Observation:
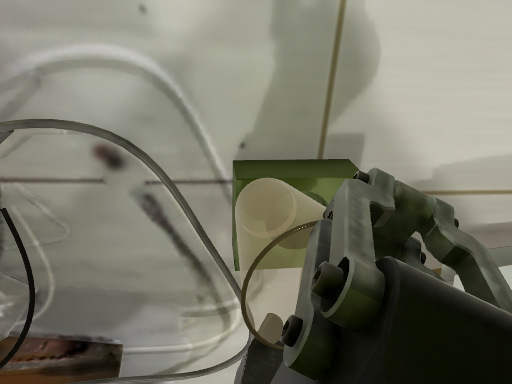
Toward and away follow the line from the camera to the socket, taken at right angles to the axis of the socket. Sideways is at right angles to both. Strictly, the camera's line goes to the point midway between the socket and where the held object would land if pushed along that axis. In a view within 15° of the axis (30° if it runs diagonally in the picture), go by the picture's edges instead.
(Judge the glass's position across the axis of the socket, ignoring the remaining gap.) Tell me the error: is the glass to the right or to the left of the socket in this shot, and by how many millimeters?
To the left, 17.7 millimeters
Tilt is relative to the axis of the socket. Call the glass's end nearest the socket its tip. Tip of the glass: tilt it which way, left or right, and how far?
7° to the right
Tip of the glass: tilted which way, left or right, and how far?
7° to the left
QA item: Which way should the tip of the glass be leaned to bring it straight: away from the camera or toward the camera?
The tip should be leaned 3° toward the camera.
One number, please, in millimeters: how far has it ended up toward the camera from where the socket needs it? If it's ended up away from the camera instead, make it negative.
+24.5 mm
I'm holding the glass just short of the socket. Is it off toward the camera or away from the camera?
It's off toward the camera.
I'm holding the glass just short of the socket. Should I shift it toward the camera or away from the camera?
I should shift it away from the camera.
